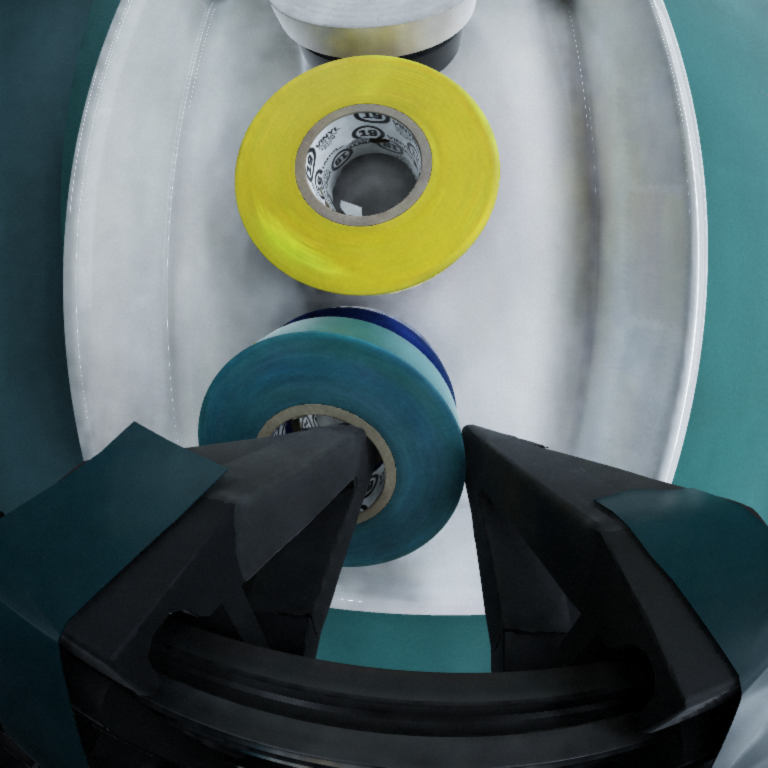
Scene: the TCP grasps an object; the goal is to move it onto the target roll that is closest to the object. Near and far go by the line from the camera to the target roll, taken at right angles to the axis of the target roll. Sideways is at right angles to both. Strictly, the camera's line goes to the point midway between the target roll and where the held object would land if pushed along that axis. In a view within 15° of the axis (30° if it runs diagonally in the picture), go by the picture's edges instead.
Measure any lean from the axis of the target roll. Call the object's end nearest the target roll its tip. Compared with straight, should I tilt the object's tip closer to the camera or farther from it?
Farther from the camera.
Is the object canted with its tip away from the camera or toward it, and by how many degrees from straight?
Tip toward the camera, 8°
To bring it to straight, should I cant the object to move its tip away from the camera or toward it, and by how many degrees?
Tip away from the camera, 8°
